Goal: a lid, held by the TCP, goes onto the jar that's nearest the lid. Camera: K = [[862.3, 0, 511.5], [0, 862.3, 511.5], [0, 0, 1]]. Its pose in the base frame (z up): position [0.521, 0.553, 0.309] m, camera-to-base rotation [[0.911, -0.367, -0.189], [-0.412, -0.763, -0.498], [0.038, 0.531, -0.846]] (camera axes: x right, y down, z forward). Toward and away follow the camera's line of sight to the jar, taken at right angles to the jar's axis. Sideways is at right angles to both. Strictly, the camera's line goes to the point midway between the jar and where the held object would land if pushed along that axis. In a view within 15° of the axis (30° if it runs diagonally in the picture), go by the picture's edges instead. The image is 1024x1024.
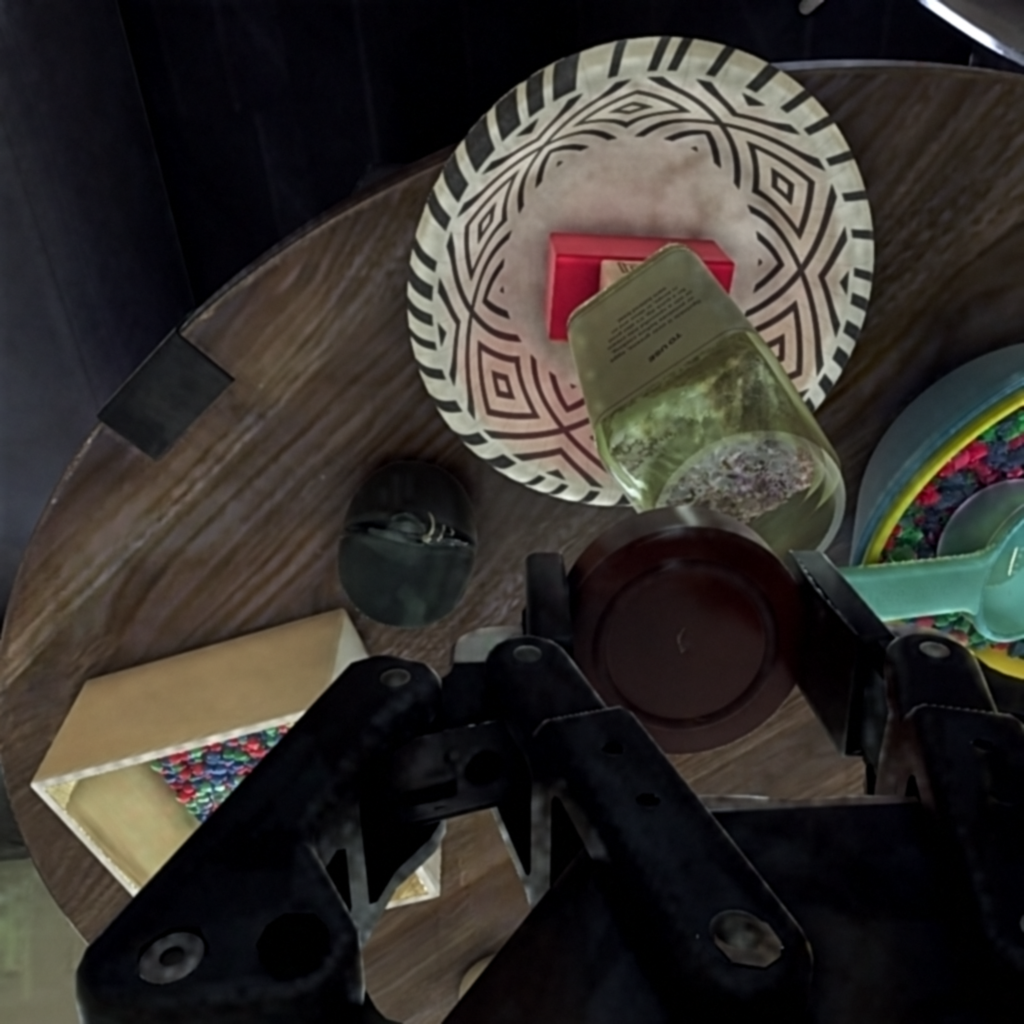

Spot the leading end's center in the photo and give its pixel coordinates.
(672, 617)

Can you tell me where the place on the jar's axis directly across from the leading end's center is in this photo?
(771, 562)

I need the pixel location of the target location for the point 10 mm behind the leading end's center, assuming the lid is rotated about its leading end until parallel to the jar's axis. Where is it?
(683, 652)

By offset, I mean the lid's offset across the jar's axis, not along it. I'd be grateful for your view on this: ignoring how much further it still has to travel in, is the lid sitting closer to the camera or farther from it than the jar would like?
farther

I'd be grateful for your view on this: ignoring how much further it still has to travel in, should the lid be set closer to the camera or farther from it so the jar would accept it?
closer

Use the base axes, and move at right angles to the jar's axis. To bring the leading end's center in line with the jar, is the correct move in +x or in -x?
+x

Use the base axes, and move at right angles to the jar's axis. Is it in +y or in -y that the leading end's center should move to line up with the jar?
+y

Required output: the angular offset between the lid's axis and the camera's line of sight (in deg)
28

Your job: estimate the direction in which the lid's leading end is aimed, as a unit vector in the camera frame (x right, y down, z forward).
[-0.01, -0.32, 0.95]

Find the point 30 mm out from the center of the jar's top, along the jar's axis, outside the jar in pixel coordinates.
(796, 611)

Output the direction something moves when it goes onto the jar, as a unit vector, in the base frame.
[0.00, 0.00, -1.00]

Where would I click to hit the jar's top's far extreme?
(773, 586)

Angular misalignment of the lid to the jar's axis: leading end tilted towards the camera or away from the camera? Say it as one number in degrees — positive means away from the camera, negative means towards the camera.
13

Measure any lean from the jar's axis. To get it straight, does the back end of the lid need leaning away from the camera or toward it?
Away from the camera

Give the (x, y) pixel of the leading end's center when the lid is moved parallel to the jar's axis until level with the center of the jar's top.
(657, 569)

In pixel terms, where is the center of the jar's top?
(748, 516)

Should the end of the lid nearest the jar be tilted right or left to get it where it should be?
right
